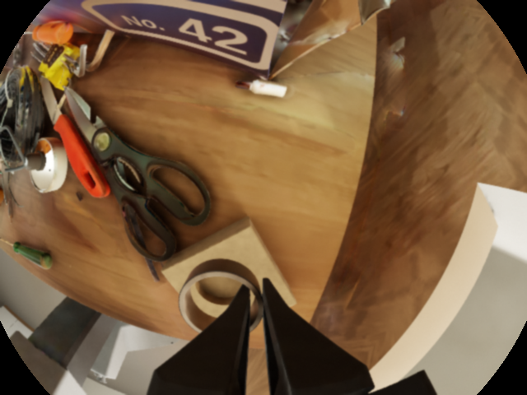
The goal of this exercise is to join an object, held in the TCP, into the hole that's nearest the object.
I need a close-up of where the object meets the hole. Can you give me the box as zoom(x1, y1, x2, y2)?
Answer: zoom(150, 150, 350, 350)
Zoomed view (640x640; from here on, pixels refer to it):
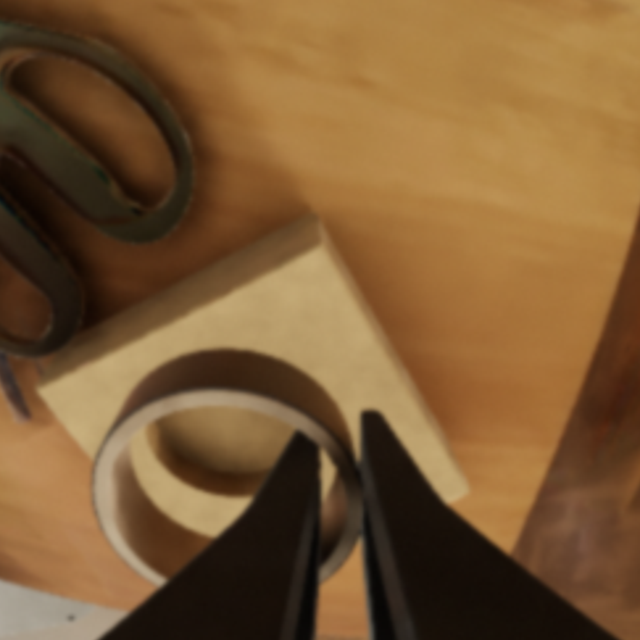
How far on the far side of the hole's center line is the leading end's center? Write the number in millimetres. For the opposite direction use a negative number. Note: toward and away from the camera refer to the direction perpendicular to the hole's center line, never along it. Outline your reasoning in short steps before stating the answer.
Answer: Leading end at (232, 458), hole at (232, 431)
Gap along the axis ≈ 38.0 mm
Pushed straight in, it lands at (239, 360)
Its miss has a component of 71.4 px nearer to the camera
Scale that way ≈ 3.38 px/mm
Offset = 71.4 / 3.38 = 21.1 mm
Final answer: -21.1
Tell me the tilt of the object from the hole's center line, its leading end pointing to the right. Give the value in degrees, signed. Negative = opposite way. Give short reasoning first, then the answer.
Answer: Leading end at (232, 458)
10 mm back along its center line: (229, 485)
If it were straight, that would be at (230, 492)
The difference has a component of 1.8 px to the left
At about 5.85 px/mm, that's 1.8 / 5.85 = 0.3 mm
Its back end leans asin(0.3 / 10) = 2° that way, so its leading end points to the right
Final answer: 2
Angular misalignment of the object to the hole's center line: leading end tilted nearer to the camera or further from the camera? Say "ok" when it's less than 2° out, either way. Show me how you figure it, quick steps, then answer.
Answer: If it were straight, the object would be seen about 38° from end-on
It's seen about 30° from end-on
Its back end leans 38 - 30 = 8° nearer to the camera, so its leading end points further from the camera
Final answer: Further
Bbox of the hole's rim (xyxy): [144, 354, 322, 497]
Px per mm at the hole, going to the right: 4.0
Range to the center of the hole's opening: 16.6 cm
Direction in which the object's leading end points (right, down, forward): [-0.13, -0.04, 0.99]
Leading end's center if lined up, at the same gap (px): (226, 536)
